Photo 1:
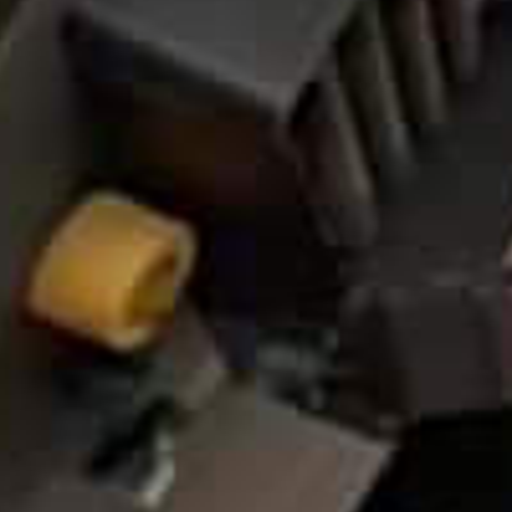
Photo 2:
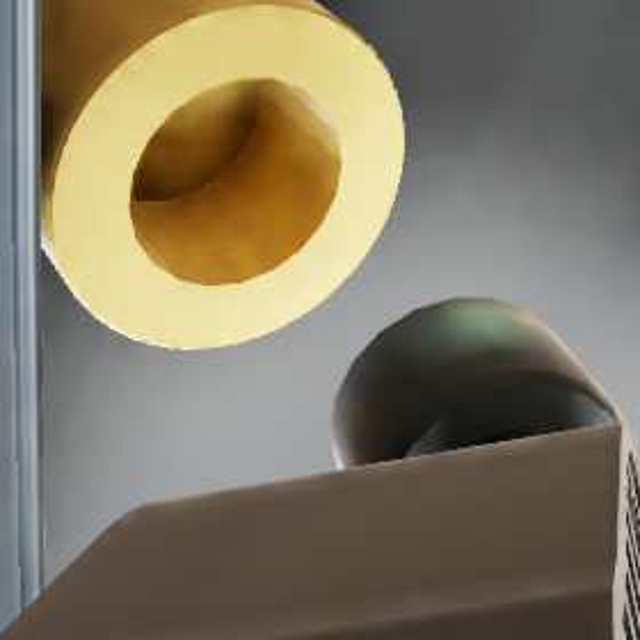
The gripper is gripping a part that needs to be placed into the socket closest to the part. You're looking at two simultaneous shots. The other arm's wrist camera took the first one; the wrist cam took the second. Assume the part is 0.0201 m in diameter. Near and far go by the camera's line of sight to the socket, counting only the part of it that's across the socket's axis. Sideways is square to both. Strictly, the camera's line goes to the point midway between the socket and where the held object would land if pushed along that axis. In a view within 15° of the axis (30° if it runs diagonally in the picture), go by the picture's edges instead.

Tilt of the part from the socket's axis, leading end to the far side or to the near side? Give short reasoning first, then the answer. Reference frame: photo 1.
If it were straight, the part would be seen about 75° from end-on
It's seen about 84° from end-on
Its rear end leans 84 - 75 = 9° to the far side, so its leading end points to the near side
So: Near side

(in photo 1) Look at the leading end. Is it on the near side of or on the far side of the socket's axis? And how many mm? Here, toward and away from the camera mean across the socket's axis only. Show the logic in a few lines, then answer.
Photo 1: leading end at (260, 355), socket at (154, 290)
Photo 2: leading end at (451, 407), socket at (239, 184)
Let g be the gap along the axis, d the offset away from photo 1's camera, and s the offset downward in photo 1
s ≈ 4.4 mm
In photo 1 it looks 26.9 mm out along the axis: 0.95 g + 0.3 d = 26.9
In photo 2 it looks 24.5 mm out along the axis: 0.58 g - 0.69 d + 0.44 s = 24.5
Solving: g = 30.5 mm, d = -7.0 mm
So: 7.0 mm to the near side

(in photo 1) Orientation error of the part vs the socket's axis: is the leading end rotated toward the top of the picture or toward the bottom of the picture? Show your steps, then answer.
Leading end at (260, 355)
10 mm back along its center line: (306, 365)
If it were straight, that would be at (301, 373)
The difference has a component of 9.3 px toward the top of the picture
At about 4.15 px/mm, that's 9.3 / 4.15 = 2.2 mm
Its rear end leans asin(2.2 / 10) = 13° that way, so its leading end points toward the bottom of the picture
So: Down

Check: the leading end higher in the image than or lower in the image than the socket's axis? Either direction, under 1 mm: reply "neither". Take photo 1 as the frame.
Lower
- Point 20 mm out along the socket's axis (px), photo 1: (234, 325)
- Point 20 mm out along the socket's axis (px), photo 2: (339, 287)
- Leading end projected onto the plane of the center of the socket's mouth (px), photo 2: (287, 237)
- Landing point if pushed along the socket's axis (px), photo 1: (136, 301)
